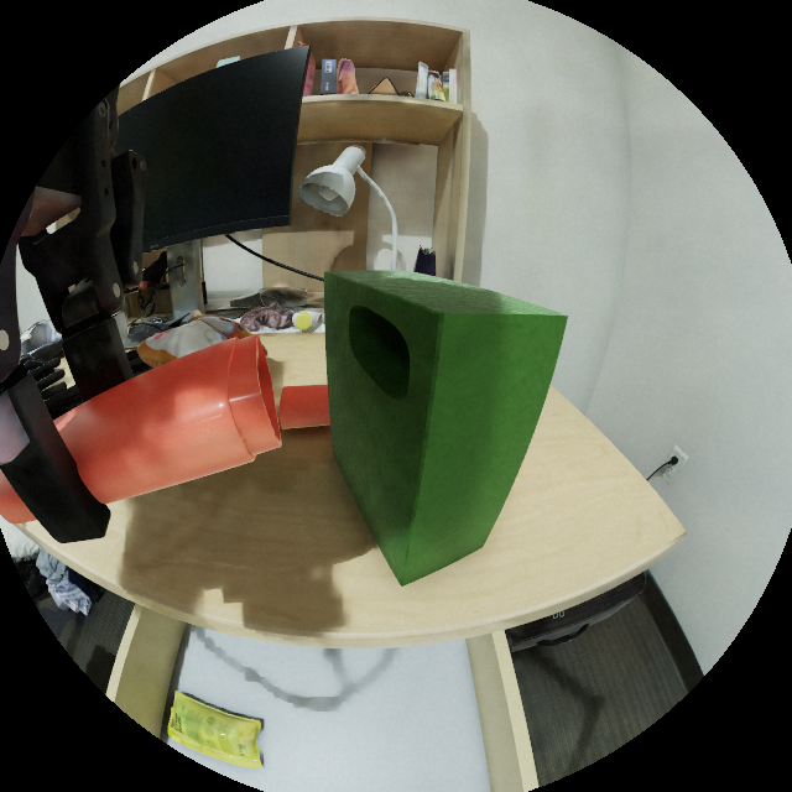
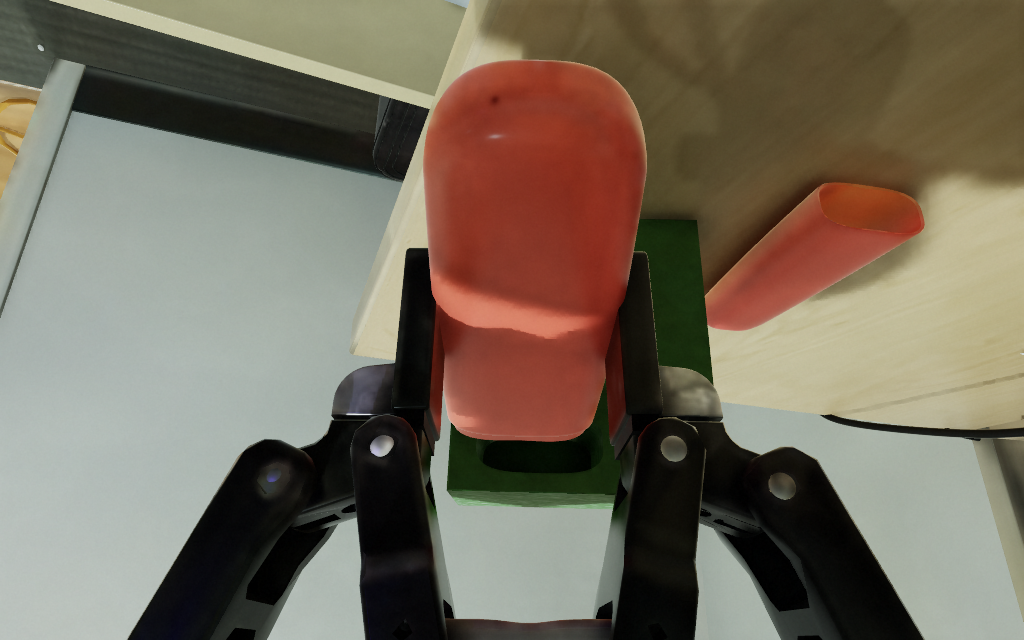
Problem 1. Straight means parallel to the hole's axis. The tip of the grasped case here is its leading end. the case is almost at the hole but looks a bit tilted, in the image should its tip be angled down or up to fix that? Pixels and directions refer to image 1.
its tip should be angled down.

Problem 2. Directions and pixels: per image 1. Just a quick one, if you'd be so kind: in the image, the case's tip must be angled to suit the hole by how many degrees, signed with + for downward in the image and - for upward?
+8°

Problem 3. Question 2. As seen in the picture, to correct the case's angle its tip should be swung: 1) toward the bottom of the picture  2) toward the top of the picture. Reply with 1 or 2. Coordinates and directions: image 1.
1

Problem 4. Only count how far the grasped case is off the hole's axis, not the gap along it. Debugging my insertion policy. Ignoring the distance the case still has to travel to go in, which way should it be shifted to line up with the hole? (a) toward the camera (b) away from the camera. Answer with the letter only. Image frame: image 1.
b

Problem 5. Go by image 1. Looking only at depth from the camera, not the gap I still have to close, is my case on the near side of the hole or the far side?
It's on the near side.

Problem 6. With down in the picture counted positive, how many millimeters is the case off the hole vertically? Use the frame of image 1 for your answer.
5 mm

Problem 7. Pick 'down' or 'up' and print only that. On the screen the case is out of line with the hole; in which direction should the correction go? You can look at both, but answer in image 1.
up

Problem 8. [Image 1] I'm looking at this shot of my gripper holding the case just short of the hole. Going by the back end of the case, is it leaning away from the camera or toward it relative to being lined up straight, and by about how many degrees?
Away from the camera, 5°
